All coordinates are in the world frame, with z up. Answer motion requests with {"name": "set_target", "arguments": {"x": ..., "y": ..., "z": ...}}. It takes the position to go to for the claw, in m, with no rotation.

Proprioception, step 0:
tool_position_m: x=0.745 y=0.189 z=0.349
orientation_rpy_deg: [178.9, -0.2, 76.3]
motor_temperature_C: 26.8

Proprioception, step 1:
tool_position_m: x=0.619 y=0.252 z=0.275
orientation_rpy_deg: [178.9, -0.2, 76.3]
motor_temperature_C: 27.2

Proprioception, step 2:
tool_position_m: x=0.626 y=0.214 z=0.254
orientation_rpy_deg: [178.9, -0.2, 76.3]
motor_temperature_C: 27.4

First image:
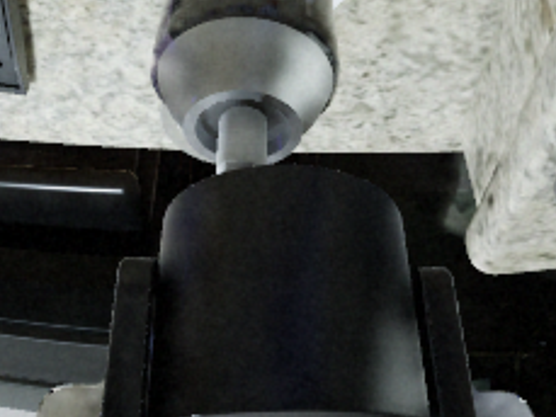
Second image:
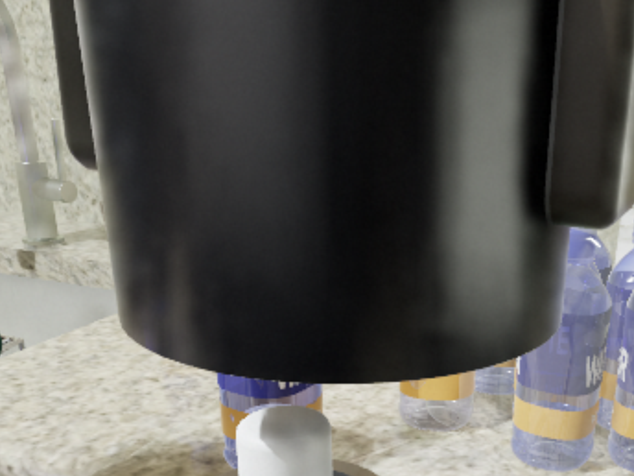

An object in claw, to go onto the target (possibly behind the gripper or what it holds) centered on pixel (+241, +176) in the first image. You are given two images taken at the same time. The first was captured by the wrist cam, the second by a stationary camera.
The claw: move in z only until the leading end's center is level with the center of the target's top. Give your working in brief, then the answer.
Now at x=0.626 y=0.214 z=0.254
Move by x=0.000 y=0.000 z=-0.017
x: 0.626 + 0.000 = 0.626
y: 0.214 + 0.000 = 0.214
z: 0.254 - 0.017 = 0.237
Answer: {"name": "set_target", "arguments": {"x": 0.626, "y": 0.214, "z": 0.237}}

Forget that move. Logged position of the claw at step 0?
x=0.745 y=0.189 z=0.349

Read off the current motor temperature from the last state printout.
27.4 C

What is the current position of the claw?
x=0.626 y=0.214 z=0.254
